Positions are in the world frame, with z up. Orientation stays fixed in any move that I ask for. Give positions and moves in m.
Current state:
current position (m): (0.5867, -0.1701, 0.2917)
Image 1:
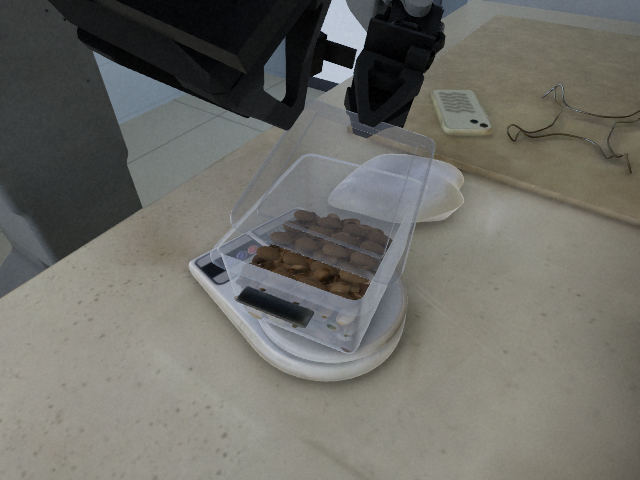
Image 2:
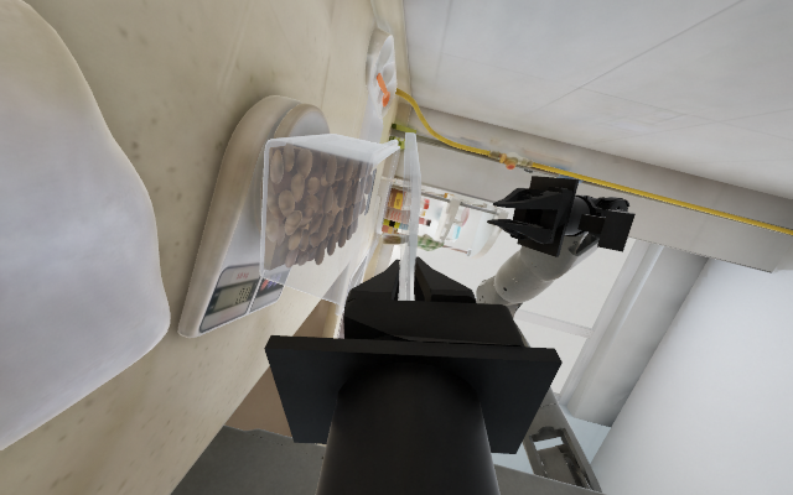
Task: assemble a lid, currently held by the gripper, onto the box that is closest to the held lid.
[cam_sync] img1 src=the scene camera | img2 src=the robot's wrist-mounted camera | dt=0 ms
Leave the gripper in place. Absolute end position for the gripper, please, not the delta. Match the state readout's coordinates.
(0.5867, -0.1701, 0.2917)
